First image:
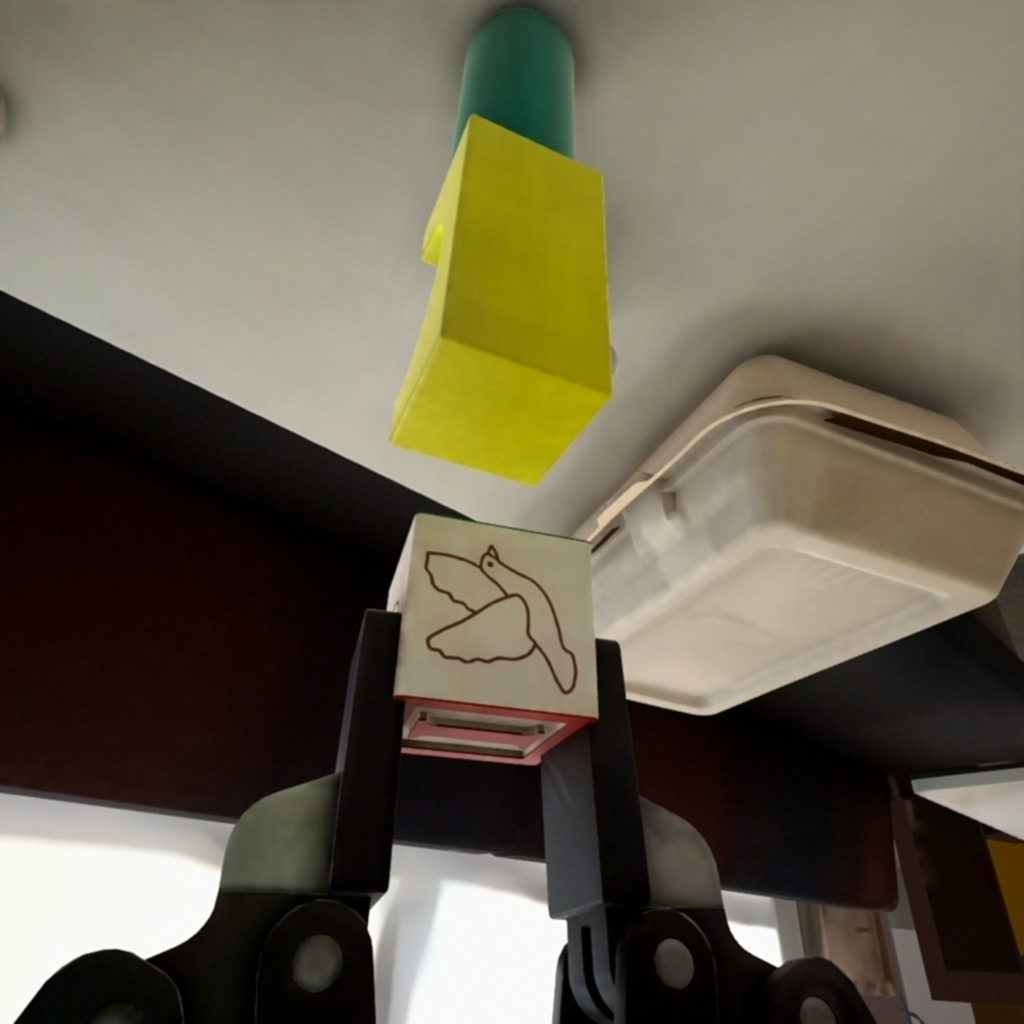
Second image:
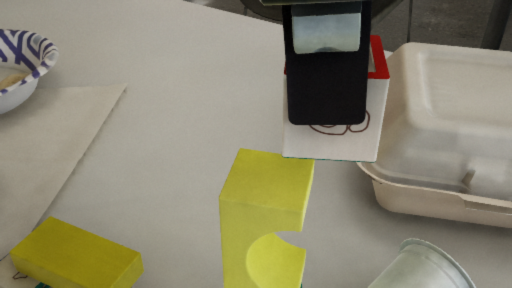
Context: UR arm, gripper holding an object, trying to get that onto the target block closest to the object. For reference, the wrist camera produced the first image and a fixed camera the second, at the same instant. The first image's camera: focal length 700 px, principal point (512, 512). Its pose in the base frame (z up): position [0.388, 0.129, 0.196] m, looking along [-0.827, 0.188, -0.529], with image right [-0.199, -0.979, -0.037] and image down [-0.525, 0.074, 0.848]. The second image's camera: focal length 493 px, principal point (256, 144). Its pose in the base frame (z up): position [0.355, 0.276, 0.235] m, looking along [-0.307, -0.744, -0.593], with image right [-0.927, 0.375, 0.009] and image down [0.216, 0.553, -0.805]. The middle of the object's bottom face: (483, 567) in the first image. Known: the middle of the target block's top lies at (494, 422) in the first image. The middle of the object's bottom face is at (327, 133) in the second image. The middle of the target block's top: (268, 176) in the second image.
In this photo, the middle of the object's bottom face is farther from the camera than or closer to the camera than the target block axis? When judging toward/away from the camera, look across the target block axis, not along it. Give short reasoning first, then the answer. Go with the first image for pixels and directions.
The first image: leading end at (483, 567), target block at (494, 422)
The second image: leading end at (327, 133), target block at (268, 176)
Let g be the gap along the axis, d the offset away from the first image's camera, and s the offset to the right in the first image
s ≈ -0.2 mm
In the first image it looks 25.9 mm out along the axis: 0.78 g + 0.63 d = 25.9
In the second image it looks 19.5 mm across the axis (right is positive): 0.99 d - 0.16 s = 19.5
Solving: g = 17.3 mm, d = 19.7 mm
Answer: Farther
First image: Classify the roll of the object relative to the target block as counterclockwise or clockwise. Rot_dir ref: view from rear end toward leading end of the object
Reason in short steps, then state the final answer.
Across its leading end, its midline runs from (401, 554) to (562, 580)
Matched to the target block, that would run from (403, 549) to (558, 584)
So it's rolled about 7° counterclockwise
Answer: Counterclockwise
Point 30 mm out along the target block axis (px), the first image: (484, 583)
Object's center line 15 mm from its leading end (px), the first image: (479, 646)
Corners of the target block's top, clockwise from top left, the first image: (439, 335), (615, 395), (535, 488), (386, 446)
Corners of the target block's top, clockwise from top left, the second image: (239, 146), (315, 157), (303, 211), (217, 196)
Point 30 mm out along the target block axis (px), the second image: (271, 104)
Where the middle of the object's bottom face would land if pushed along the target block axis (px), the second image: (323, 172)
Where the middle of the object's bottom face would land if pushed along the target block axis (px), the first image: (489, 487)
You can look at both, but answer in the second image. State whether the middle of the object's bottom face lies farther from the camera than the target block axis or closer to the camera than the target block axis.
Farther
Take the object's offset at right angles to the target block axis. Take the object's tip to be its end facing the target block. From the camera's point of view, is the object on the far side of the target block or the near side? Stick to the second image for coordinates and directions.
The far side
